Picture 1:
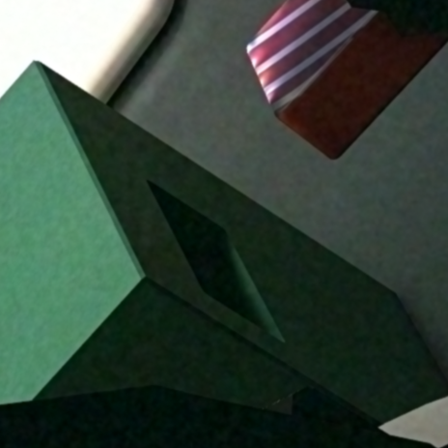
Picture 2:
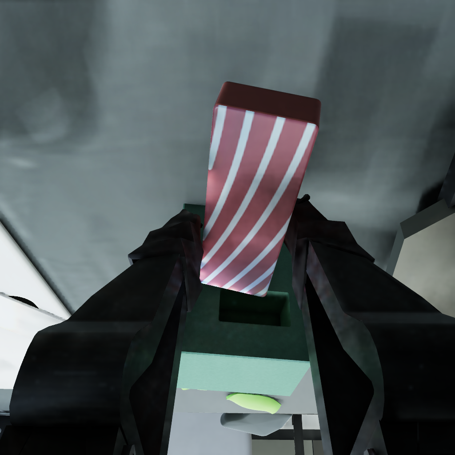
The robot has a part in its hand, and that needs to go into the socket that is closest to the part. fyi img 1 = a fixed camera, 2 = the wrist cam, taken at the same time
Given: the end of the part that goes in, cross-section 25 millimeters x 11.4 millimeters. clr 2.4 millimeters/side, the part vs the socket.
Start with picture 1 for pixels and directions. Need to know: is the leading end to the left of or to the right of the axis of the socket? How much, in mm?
left, 7.0 mm

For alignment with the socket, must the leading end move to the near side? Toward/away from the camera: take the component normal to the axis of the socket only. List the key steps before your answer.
Picture 1: leading end at [288, 104], socket at [214, 259]
Picture 2: leading end at [234, 278], socket at [254, 306]
Let g be the gap along the axis, d the offset away from picture 1's camera, and s the offset to the right in picture 1
s ≈ -7.0 mm
In picture 1 it looks 23.1 mm out along the axis: 0.97 g + 0.25 d = 23.1
In picture 2 it looks -10.2 mm across the axis (right is positive): -0.94 d + 0.33 s = -10.2
Solving: g = 21.7 mm, d = 8.4 mm
=> yes

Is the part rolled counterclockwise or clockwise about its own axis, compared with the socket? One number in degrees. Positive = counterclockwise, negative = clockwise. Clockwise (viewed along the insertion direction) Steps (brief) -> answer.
Across its leading end, its midline runs from [258, 82] to [317, 127]
Matched to the socket, that would run from [260, 85] to [315, 124]
So it's rolled about 9° clockwise
=> -9
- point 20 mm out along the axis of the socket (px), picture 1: [308, 157]
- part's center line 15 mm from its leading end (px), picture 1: [359, 27]
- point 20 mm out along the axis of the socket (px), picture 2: [262, 280]
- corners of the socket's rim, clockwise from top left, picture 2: [220, 286], [288, 292], [291, 327], [218, 321]
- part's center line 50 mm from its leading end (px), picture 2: [254, 181]
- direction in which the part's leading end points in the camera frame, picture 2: [-0.09, 0.64, 0.76]
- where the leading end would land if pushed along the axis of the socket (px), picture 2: [229, 306]
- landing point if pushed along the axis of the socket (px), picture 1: [187, 215]

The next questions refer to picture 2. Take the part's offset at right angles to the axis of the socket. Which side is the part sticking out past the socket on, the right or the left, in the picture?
left

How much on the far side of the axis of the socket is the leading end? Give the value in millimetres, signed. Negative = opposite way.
-3.2

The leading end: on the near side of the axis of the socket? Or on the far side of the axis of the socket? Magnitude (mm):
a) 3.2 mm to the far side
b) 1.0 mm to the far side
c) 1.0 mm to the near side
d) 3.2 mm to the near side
d
